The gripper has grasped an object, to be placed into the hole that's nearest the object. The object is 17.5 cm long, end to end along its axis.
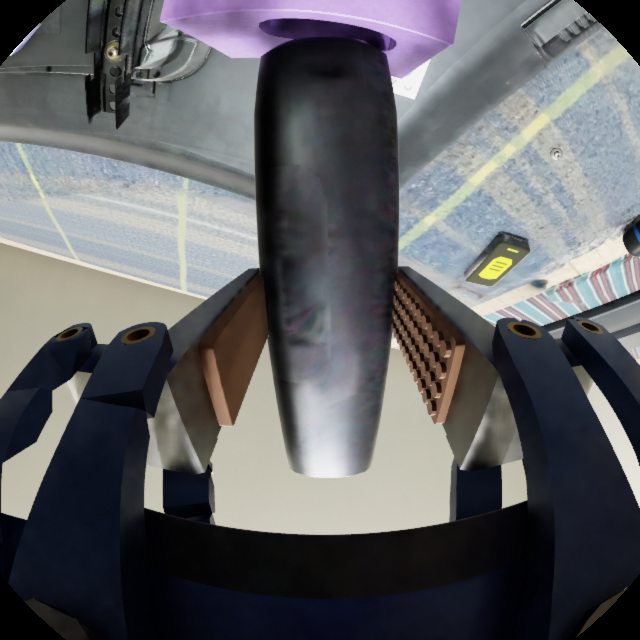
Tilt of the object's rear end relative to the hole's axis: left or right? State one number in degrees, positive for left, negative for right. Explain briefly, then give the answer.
Leading end at (323, 49)
50 mm back along its center line: (327, 181)
If it were straight, that would be at (301, 178)
The difference has a component of 24.2 px right
At about 2.92 px/mm, that's 24.2 / 2.92 = 8.3 mm
Its rear end leans asin(8.3 / 50) = 10° that way, so its leading end points left
Answer: -10
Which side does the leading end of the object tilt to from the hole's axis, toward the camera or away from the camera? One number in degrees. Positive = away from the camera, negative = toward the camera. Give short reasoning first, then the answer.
If it were straight, the object would be seen about 74° from end-on
It's seen about 57° from end-on
Its rear end leans 74 - 57 = 17° toward the camera, so its leading end points away from the camera
Answer: 17
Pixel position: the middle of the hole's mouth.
(327, 33)
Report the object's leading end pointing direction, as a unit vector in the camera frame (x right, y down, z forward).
[-0.02, -0.93, -0.37]
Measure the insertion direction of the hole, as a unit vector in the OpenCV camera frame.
[0.16, -0.77, -0.62]
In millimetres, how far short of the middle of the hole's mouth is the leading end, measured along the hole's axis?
6.9 mm
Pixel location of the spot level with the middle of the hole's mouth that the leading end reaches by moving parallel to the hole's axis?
(326, 33)
